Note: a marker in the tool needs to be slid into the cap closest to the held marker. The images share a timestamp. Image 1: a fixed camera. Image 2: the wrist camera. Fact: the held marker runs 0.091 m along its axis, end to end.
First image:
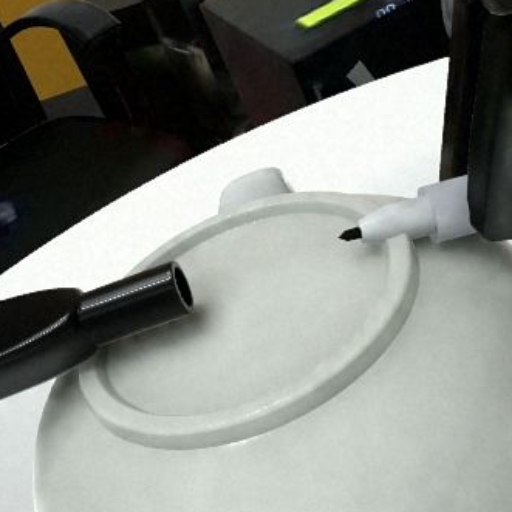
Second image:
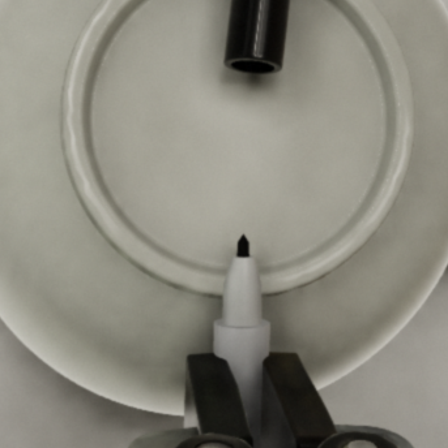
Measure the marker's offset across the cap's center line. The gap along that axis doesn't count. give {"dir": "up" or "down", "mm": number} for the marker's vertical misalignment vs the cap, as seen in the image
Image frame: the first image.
{"dir": "down", "mm": 1.1}
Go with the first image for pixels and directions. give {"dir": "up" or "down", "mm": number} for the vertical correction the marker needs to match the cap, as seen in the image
{"dir": "up", "mm": 1.1}
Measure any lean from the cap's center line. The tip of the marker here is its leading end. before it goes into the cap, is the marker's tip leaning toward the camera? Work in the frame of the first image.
yes
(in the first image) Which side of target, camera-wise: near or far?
Far.
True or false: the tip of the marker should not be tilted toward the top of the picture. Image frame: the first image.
True
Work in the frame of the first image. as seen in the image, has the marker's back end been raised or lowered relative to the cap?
it's been lowered.
